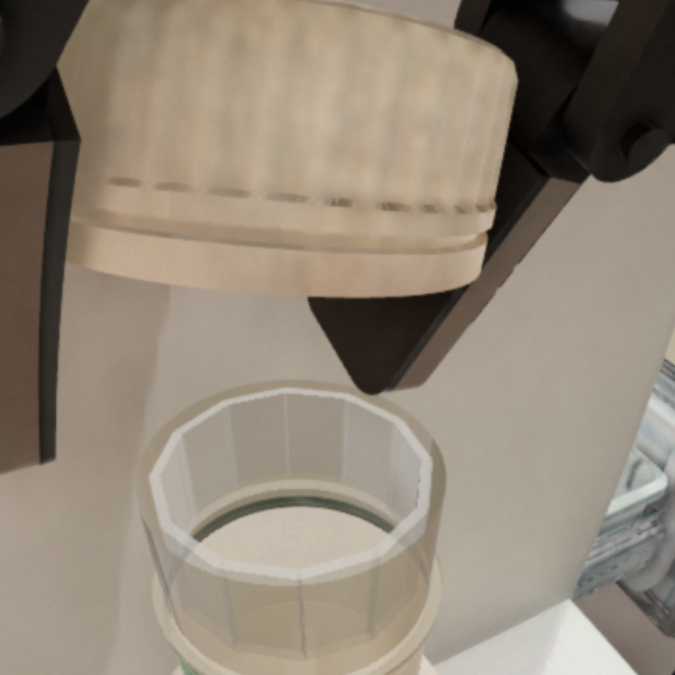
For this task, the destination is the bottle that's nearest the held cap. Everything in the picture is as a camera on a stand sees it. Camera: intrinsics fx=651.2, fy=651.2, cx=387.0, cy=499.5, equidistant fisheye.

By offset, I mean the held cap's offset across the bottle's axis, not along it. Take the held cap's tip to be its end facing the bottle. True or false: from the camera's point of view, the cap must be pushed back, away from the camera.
True
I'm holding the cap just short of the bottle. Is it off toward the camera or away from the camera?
It's off toward the camera.
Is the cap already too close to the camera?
Yes
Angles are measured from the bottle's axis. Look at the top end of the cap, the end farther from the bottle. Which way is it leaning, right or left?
Right
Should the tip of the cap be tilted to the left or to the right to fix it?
The tip should be tilted to the right.
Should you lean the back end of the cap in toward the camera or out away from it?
toward
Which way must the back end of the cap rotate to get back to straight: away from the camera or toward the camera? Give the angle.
Toward the camera, 7°
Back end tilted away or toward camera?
away
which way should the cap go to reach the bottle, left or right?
right
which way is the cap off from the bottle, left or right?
left
